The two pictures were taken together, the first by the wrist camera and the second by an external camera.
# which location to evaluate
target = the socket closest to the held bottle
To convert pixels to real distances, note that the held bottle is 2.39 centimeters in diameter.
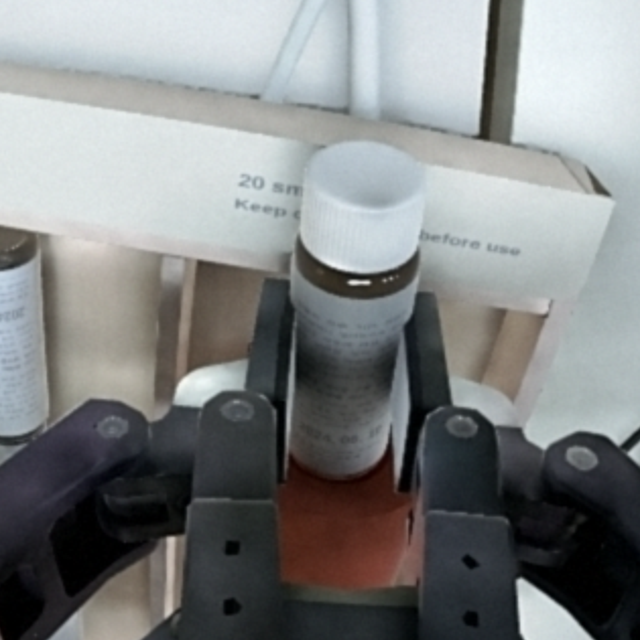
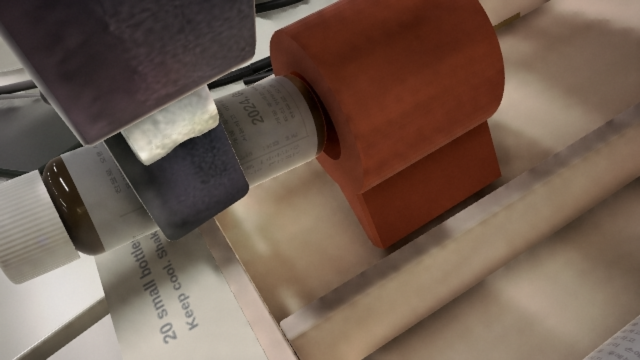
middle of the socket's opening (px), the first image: (334, 442)
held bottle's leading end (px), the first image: (335, 441)
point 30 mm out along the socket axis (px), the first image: (357, 345)
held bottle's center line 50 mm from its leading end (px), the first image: (352, 290)
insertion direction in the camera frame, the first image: [-0.21, 0.86, 0.46]
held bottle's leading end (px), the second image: (304, 114)
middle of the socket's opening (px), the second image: (313, 116)
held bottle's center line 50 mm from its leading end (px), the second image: (123, 188)
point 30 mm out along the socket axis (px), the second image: (216, 168)
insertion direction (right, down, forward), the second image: [0.85, -0.48, 0.22]
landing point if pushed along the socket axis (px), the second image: (312, 110)
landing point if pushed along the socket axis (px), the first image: (333, 449)
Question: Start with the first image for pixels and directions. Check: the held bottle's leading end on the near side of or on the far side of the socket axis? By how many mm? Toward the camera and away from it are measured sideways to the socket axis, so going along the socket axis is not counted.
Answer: near side, 2.3 mm
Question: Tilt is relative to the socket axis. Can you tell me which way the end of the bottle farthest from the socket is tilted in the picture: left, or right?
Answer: Left
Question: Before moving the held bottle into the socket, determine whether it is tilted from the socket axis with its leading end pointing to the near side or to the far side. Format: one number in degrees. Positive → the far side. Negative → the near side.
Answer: 11
